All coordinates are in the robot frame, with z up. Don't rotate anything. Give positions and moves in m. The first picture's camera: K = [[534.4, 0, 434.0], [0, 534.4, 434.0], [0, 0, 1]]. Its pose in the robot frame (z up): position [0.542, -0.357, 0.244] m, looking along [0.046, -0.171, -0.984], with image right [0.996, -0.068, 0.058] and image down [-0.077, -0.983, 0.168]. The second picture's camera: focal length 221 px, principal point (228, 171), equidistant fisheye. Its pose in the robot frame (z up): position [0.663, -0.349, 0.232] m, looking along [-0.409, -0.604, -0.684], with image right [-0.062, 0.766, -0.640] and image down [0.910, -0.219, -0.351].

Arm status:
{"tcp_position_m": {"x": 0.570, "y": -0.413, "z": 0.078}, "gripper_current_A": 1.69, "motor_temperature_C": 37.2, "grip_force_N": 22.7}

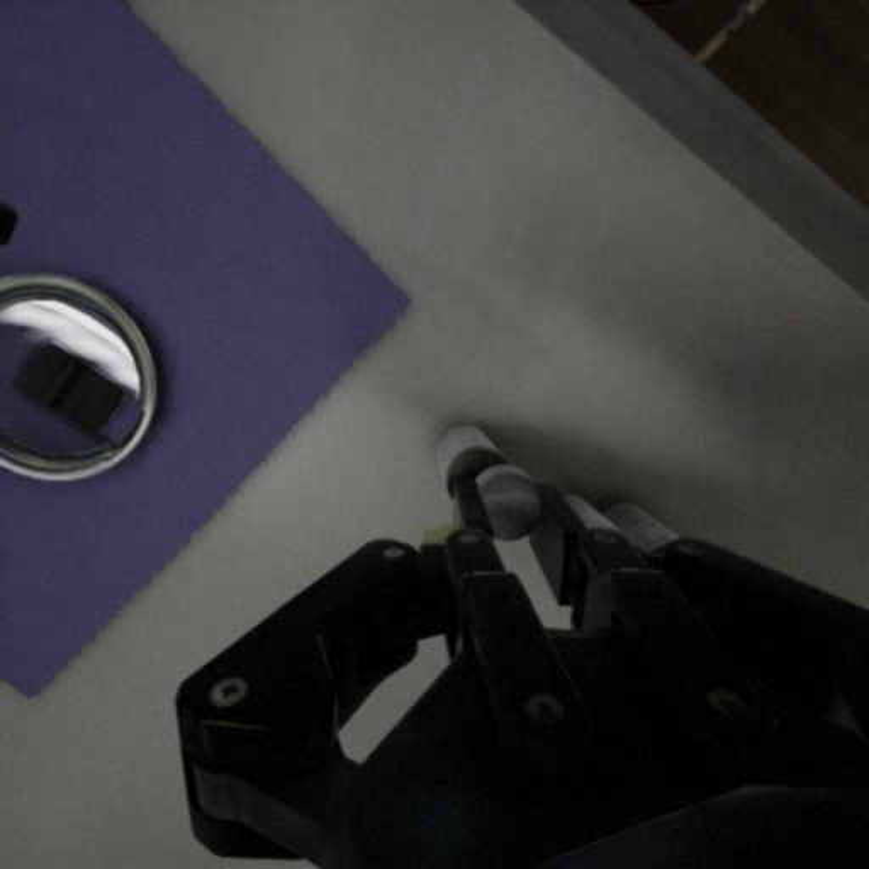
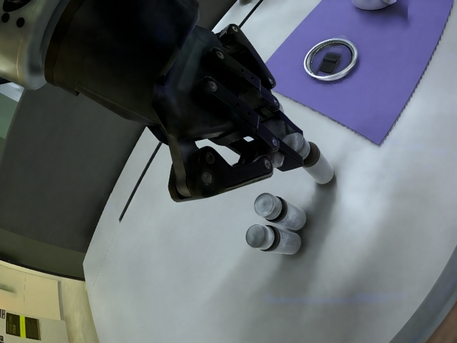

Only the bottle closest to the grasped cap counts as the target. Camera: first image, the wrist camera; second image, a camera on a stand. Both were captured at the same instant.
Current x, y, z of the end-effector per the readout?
{"x": 0.570, "y": -0.413, "z": 0.078}
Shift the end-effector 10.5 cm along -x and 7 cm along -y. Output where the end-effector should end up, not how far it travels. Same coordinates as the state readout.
{"x": 0.465, "y": -0.483, "z": 0.078}
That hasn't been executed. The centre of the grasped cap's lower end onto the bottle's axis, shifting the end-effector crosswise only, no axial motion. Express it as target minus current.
{"x": -0.005, "y": 0.001, "z": 0.000}
